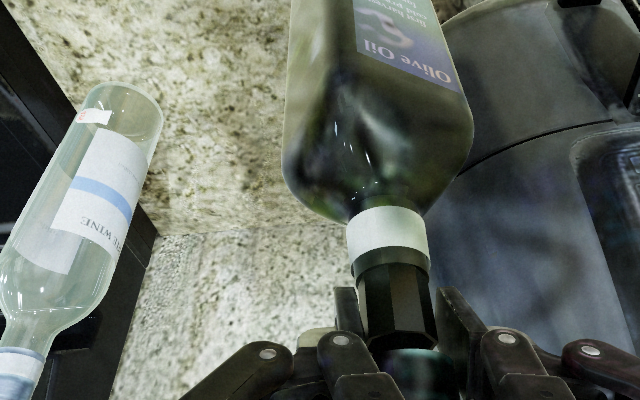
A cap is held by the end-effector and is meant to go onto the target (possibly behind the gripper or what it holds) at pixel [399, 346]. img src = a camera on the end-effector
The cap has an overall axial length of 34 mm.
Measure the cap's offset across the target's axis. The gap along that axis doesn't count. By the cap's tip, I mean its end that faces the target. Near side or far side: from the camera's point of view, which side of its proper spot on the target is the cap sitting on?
Near side
